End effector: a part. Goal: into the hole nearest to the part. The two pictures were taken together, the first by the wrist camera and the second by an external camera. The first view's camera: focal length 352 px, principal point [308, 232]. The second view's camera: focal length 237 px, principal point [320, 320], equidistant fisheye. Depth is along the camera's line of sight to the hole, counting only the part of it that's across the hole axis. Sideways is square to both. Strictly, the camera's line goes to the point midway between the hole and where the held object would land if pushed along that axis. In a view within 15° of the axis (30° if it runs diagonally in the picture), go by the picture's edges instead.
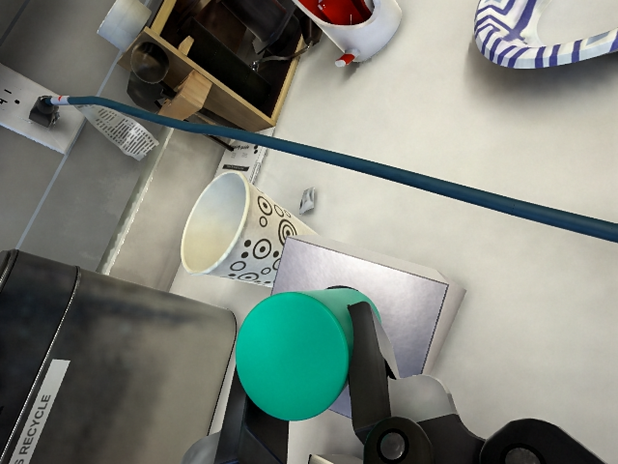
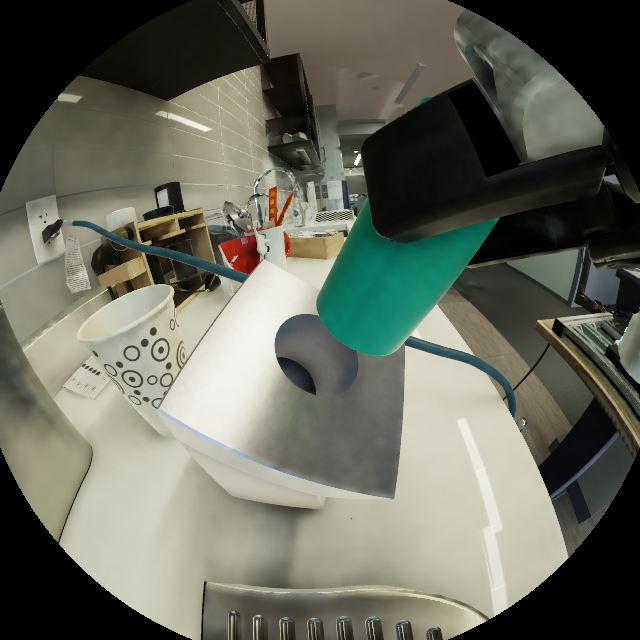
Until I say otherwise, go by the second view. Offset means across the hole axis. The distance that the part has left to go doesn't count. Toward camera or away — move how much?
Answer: 5 mm toward the camera.
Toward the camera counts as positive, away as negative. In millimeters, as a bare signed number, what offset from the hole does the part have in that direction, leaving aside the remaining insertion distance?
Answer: -5
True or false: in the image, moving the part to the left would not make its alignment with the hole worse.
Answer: True
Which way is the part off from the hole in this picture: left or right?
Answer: right
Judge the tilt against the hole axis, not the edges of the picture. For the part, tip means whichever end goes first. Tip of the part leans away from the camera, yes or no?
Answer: No
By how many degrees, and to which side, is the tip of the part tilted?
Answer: 9° to the right
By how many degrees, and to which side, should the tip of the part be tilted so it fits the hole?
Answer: 9° to the left
